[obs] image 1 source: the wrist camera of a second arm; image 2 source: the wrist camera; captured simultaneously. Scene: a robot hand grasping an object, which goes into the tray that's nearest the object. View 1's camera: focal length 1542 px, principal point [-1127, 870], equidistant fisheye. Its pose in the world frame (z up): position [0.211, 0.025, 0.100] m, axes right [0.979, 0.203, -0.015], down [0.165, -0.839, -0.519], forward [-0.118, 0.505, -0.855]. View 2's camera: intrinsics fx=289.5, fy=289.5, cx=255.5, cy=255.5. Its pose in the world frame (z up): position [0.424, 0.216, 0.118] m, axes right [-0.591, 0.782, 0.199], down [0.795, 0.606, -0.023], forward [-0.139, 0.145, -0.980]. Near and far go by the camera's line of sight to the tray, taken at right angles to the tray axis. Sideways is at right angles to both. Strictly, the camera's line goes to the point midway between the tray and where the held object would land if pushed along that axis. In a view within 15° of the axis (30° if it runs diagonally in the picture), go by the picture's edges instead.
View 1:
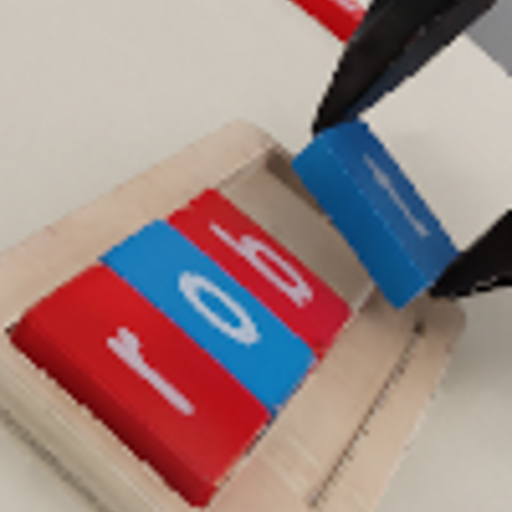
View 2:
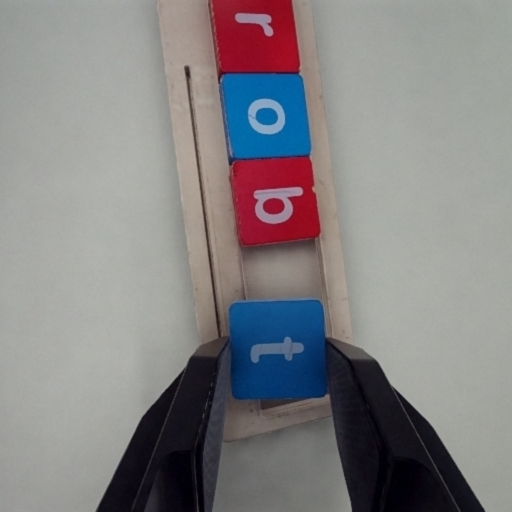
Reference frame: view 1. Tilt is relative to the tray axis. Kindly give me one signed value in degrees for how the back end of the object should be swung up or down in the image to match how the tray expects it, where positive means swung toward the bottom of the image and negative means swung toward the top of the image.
-13°
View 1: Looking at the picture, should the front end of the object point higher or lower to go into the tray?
lower
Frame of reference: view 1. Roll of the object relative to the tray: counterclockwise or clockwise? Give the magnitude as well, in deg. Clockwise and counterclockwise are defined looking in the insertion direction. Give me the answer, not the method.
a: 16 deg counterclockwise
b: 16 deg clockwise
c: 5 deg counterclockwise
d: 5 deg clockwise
d
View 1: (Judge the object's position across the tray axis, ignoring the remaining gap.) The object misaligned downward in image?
Yes
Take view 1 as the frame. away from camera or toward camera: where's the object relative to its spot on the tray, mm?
away from camera, 3.5 mm
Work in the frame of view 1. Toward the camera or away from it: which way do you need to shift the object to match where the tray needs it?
Toward
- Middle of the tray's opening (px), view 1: [305, 228]
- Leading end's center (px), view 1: [364, 224]
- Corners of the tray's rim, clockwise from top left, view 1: [192, 200], [272, 145], [397, 254], [342, 331]
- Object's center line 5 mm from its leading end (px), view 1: [380, 209]
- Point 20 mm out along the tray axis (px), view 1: [354, 145]
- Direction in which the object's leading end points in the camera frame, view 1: [-0.06, 0.31, 0.95]
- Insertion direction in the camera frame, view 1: [0.02, 0.52, 0.85]
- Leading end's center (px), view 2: [276, 343]
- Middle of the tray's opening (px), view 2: [291, 323]
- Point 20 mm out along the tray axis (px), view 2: [310, 336]
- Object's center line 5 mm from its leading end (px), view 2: [277, 346]
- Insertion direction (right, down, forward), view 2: [-0.20, 0.02, 0.98]
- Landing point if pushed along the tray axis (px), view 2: [271, 337]
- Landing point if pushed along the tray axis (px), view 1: [344, 255]
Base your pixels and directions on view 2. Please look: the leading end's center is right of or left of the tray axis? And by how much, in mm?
Left, 8.3 mm
